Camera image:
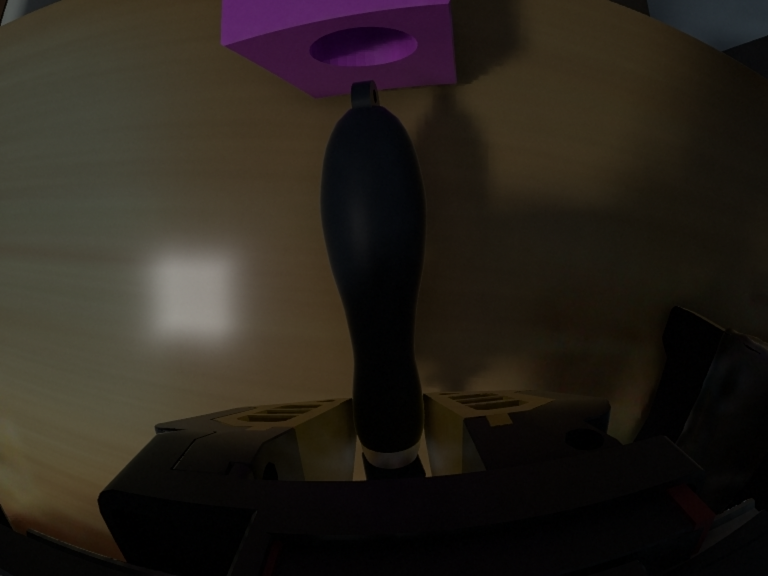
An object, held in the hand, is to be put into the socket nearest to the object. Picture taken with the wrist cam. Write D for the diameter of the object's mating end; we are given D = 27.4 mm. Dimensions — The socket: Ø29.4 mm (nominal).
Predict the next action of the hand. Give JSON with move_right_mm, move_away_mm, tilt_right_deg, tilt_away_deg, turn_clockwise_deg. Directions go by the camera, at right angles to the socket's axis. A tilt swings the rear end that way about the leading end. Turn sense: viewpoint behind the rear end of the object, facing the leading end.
{"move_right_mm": 0.2, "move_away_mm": 0.3, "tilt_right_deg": 0, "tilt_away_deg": -1, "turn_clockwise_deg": 0}

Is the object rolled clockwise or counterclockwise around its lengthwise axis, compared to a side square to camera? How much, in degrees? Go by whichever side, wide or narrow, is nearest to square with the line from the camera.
counterclockwise, 13°

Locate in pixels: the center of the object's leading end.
(364, 81)

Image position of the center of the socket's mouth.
(363, 48)

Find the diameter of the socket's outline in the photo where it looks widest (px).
108 px

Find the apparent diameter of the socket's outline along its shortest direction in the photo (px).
39 px

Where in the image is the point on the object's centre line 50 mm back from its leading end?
(377, 264)

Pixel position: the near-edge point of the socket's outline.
(362, 26)

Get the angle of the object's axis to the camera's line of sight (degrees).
73°

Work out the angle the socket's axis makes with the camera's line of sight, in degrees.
68°

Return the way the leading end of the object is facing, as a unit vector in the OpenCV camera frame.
[-0.07, -0.97, -0.23]

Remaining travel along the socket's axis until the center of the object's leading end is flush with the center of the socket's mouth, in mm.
10.0 mm

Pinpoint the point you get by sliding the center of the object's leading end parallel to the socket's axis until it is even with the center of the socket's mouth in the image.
(362, 48)

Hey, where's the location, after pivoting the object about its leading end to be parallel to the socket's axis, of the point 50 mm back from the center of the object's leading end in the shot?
(376, 265)
